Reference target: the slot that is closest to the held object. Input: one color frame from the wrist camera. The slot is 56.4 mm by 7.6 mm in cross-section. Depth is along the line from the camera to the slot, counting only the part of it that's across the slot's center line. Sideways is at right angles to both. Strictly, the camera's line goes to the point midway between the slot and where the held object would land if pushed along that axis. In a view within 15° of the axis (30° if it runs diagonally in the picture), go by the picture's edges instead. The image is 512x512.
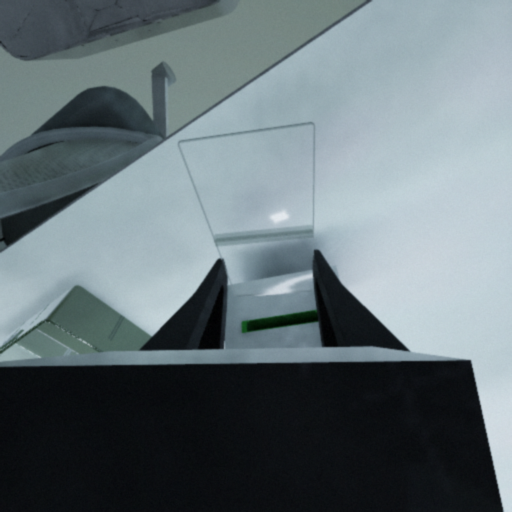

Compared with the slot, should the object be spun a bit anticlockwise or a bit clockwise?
anticlockwise
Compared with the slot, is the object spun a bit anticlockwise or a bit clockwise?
clockwise
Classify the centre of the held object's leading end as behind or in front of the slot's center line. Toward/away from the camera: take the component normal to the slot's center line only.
Behind
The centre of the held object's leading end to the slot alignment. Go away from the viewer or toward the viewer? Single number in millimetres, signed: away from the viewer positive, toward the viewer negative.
-10.7
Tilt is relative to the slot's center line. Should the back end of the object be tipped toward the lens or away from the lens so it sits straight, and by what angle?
Toward the lens, 6°
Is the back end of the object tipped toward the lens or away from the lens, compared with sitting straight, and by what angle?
Away from the lens, 6°
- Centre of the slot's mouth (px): (285, 320)
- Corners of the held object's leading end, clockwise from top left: (236, 295), (312, 289), (312, 291), (236, 297)
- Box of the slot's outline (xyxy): [246, 309, 326, 331]
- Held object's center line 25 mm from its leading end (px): (269, 270)
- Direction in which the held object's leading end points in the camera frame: [0.15, 0.64, 0.76]
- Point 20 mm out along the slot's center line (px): (279, 311)
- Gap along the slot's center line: 25.0 mm
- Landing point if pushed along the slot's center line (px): (280, 306)
